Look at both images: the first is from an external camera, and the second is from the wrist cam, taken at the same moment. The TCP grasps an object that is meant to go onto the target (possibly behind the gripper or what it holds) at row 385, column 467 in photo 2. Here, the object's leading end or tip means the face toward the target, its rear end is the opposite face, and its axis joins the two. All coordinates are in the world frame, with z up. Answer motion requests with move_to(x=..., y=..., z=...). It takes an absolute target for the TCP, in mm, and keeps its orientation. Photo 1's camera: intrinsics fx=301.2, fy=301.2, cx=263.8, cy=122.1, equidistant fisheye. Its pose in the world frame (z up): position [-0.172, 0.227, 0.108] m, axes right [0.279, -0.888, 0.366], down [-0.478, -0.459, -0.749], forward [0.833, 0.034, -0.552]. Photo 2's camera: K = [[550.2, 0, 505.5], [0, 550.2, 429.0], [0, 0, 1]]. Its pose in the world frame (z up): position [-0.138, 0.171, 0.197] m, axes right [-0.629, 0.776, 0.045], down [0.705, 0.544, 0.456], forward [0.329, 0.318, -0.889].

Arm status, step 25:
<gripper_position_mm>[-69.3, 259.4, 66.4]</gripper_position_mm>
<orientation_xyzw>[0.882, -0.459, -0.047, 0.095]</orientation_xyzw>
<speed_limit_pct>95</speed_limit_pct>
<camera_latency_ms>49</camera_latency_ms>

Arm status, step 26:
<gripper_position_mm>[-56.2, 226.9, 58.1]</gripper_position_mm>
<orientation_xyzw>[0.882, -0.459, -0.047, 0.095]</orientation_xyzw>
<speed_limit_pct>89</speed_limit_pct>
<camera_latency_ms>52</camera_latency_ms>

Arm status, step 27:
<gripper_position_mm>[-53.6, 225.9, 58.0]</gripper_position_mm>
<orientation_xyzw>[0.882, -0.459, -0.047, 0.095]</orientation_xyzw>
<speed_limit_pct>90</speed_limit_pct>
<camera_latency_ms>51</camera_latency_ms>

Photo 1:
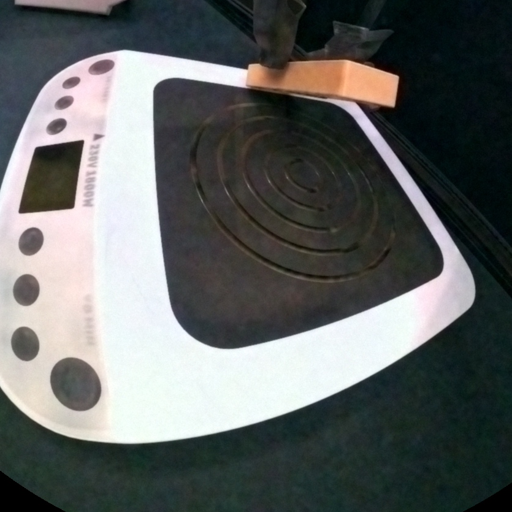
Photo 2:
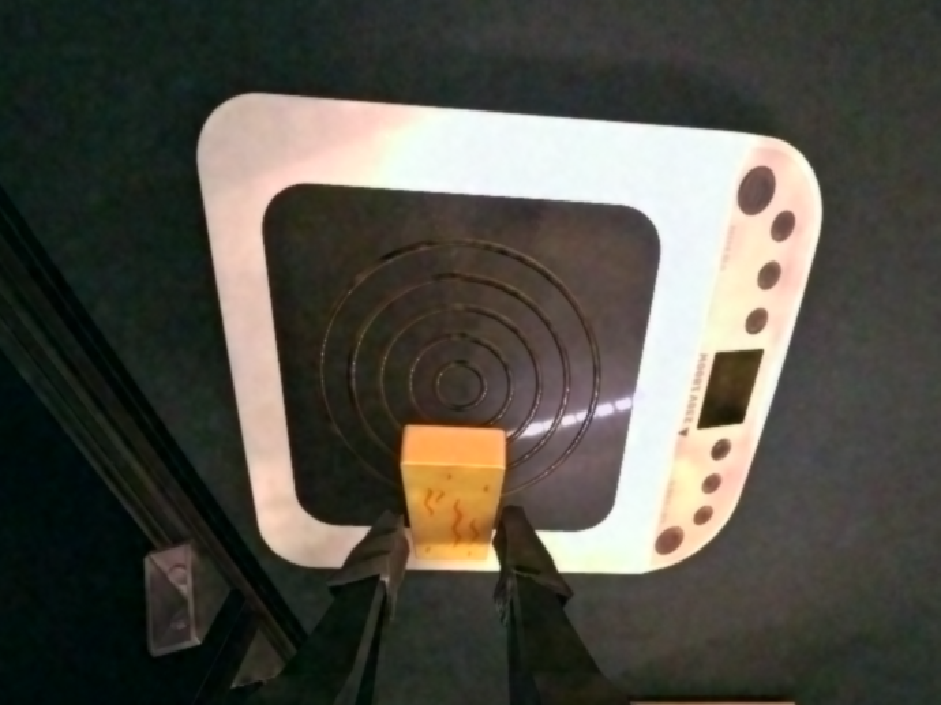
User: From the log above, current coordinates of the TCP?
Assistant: [-53.6, 225.9, 58.0]
